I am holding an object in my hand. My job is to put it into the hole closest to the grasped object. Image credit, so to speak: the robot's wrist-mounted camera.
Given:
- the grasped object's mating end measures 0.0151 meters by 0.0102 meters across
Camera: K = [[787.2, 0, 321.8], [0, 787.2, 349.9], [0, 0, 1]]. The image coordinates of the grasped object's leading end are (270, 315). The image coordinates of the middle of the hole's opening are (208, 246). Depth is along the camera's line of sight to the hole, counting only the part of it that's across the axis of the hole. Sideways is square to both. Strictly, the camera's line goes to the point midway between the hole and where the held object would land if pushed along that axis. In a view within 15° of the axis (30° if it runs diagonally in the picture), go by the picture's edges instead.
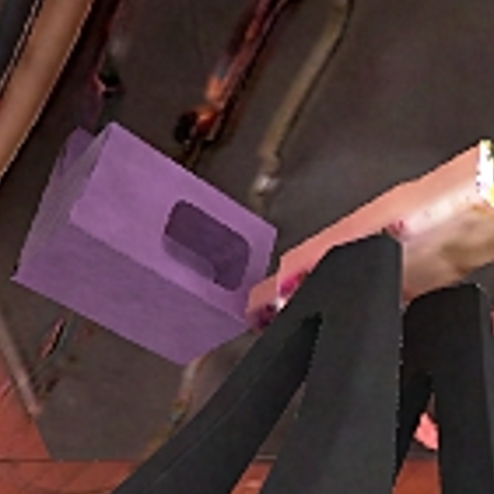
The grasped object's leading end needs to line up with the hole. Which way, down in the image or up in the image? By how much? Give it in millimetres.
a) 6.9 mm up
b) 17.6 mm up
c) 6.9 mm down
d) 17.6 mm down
b
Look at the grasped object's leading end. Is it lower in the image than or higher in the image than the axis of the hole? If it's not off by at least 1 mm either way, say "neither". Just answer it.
lower
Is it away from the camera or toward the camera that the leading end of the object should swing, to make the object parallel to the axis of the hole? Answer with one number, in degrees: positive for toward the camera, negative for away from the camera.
1
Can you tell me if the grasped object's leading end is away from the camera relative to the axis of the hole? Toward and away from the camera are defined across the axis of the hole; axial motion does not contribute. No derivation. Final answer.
yes
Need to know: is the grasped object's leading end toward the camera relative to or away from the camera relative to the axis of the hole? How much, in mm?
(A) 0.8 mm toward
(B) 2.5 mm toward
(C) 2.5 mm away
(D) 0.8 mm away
C
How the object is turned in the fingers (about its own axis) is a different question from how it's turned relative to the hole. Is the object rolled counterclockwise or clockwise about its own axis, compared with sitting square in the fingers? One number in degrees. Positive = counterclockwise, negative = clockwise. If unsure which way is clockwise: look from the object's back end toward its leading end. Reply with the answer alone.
1
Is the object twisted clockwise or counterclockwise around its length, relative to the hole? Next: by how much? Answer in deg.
2 degrees counterclockwise
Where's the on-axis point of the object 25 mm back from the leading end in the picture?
(354, 270)
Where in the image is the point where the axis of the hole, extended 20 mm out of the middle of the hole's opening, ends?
(269, 201)
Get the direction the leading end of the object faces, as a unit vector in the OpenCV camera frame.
[-0.63, 0.27, 0.73]
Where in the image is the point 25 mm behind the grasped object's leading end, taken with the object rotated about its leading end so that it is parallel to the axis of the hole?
(355, 268)
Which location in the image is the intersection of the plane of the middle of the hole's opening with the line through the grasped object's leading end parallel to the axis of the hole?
(265, 317)
